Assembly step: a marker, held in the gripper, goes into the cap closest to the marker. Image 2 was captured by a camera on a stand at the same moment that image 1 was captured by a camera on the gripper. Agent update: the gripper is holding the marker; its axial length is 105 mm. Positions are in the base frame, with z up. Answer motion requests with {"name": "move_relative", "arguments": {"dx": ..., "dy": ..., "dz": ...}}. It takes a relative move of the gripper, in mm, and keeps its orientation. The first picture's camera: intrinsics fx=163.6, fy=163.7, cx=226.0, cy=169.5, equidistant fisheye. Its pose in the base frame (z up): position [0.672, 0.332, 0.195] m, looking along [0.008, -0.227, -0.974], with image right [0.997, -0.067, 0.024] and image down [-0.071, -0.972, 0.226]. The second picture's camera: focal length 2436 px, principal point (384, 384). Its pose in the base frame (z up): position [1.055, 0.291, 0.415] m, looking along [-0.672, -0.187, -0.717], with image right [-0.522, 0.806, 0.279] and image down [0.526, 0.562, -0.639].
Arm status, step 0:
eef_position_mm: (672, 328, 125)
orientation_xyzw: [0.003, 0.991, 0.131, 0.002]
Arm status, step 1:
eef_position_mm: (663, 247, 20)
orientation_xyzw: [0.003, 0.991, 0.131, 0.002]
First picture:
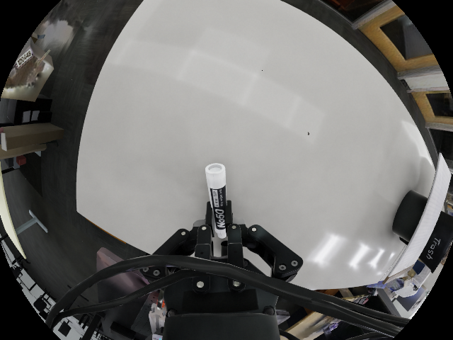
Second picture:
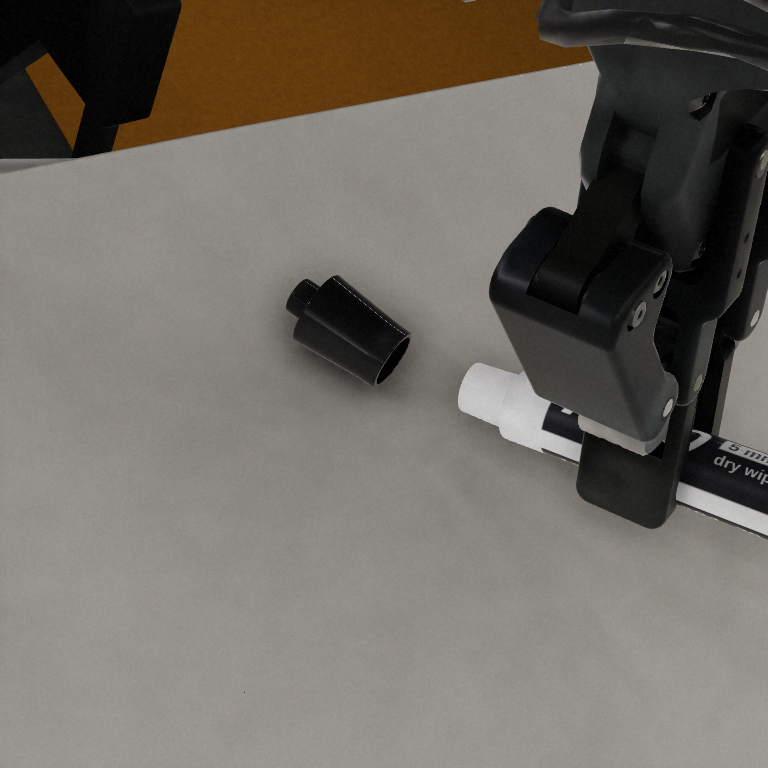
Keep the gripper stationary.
{"name": "move_relative", "arguments": {"dx": 0, "dy": 0, "dz": 0}}
